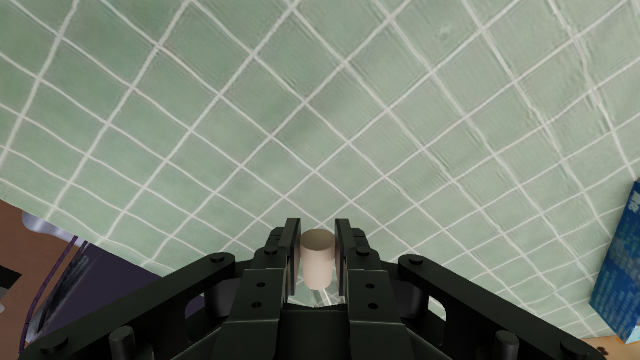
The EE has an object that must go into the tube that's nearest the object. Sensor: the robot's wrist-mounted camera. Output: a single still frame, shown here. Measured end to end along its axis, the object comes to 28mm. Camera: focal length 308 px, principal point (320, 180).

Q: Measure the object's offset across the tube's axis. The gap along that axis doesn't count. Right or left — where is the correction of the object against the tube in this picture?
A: Right

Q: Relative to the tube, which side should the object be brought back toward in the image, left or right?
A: Right

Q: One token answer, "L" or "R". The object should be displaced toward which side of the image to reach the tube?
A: R

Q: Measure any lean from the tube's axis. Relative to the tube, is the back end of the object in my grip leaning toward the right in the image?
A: Yes

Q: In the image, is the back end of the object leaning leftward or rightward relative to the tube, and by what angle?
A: Rightward, 16°

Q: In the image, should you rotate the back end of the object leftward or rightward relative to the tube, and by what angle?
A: Leftward, 16°

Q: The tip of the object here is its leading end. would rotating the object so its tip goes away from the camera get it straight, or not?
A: yes
